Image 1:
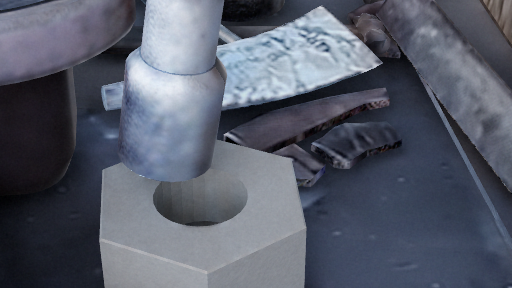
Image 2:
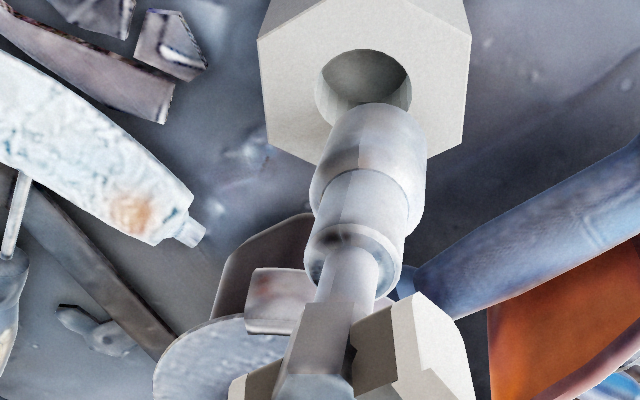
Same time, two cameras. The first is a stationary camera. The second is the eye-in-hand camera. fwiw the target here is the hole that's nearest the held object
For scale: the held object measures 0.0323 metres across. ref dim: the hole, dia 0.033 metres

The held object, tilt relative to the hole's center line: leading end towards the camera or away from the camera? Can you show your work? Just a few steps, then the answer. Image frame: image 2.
Leading end at (377, 148)
50 mm back along its center line: (359, 230)
If it were straight, that would be at (376, 251)
The difference has a component of 18.6 px towards the camera
At about 2.87 px/mm, that's 18.6 / 2.87 = 6.5 mm
Its rear end leans asin(6.5 / 50) = 7° that way, so its leading end points away from the camera
Final answer: Away
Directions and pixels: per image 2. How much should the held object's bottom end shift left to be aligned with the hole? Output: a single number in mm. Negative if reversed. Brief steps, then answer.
Leading end at (377, 148), hole at (363, 94)
Gap along the axis ≈ 17.8 mm
Pushed straight in, it lands at (377, 120)
Its miss has a component of 15.4 px right
Scale that way ≈ 2.92 px/mm
Offset = 15.4 / 2.92 = 5.3 mm
Final answer: +5.3
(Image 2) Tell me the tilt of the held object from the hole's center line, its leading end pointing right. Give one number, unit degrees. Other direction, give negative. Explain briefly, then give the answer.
Leading end at (377, 148)
50 mm back along its center line: (359, 230)
If it were straight, that would be at (376, 251)
The difference has a component of 17.3 px left
At about 3.81 px/mm, that's 17.3 / 3.81 = 4.5 mm
Its rear end leans asin(4.5 / 50) = 5° that way, so its leading end points right
Final answer: +5
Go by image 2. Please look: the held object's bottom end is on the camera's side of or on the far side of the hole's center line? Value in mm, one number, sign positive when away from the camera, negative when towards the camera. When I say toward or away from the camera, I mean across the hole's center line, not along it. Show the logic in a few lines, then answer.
Image 2: leading end at (377, 148), hole at (363, 94)
Image 1: leading end at (165, 155), hole at (200, 196)
Let g be the gap along the axis, d the offset away from image 2's camera, and s the offset to the right in image 2
s ≈ 5.3 mm
In image 2 it looks 17.2 mm out along the axis: 0.47 g + 0.88 d - 0.02 s = 17.2
In image 1 it looks 14.4 mm out along the axis: 0.79 g + 0.3 d - 0.53 s = 14.4
Solving: g = 18.0 mm, d = 10.1 mm
Final answer: +10.1
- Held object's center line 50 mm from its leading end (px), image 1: (182, 23)
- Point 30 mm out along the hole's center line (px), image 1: (197, 124)
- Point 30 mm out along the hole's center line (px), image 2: (360, 142)
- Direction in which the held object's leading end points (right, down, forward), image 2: [0.17, -0.50, 0.85]
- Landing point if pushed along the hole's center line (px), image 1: (167, 196)
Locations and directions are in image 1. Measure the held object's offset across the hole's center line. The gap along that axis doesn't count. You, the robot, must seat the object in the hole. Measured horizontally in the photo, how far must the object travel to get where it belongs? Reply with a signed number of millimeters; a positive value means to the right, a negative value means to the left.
+11.4 mm
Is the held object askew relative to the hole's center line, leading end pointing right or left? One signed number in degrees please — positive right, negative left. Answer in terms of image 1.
-9
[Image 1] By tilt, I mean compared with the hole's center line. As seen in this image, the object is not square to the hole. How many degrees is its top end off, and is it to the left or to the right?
9 degrees, to the right
